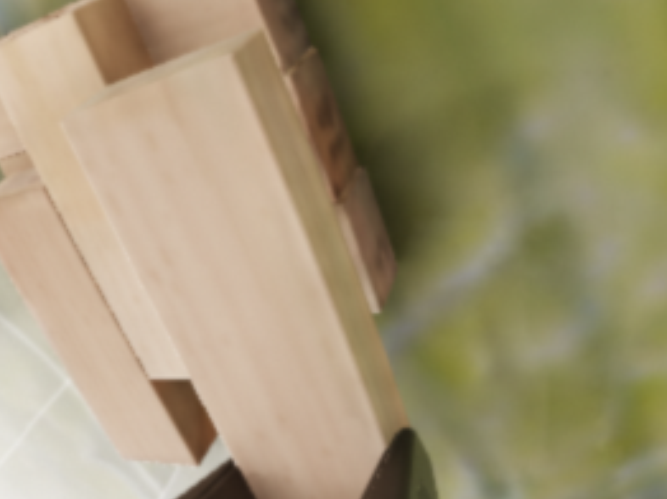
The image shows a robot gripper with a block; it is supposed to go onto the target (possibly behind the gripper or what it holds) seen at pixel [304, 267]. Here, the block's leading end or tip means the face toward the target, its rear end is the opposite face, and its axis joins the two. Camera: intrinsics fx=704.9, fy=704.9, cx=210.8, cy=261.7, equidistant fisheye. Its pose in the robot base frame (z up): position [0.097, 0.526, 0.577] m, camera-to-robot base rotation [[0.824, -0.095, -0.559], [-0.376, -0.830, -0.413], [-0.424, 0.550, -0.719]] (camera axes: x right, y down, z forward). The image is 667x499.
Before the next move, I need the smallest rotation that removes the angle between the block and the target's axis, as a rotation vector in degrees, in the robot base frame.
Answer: [2, -10, 0]

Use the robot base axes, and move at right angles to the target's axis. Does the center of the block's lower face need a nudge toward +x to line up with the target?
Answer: No

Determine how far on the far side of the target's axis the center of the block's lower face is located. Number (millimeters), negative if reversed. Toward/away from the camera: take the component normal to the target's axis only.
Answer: -14.7

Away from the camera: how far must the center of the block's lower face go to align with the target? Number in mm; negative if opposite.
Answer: 14.7

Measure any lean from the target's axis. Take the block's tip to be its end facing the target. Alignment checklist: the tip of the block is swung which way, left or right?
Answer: left

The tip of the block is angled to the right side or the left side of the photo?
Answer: It is angled to the left side.

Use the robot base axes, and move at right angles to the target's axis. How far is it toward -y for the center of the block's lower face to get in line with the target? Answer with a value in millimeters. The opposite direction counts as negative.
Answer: 11.4

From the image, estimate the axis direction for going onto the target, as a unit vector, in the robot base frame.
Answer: [0.00, 0.00, -1.00]

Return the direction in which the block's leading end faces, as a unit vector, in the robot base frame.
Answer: [-0.17, -0.04, -0.98]

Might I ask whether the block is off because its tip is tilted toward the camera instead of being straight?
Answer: No

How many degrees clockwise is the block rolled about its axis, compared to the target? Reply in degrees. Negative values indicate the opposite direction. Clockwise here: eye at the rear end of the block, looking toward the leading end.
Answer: -2

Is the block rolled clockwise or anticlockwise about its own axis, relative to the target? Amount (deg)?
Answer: Anticlockwise, 2°

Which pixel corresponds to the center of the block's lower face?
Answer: (282, 290)

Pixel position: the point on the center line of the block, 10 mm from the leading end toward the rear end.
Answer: (266, 329)

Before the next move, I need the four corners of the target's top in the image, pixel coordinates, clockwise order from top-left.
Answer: (224, 219), (345, 201), (383, 315), (268, 322)

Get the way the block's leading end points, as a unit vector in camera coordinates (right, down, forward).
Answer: [0.29, -0.50, 0.82]

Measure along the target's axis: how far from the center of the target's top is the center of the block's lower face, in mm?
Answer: 24.7 mm

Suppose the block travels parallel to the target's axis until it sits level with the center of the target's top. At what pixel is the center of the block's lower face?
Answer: (331, 208)
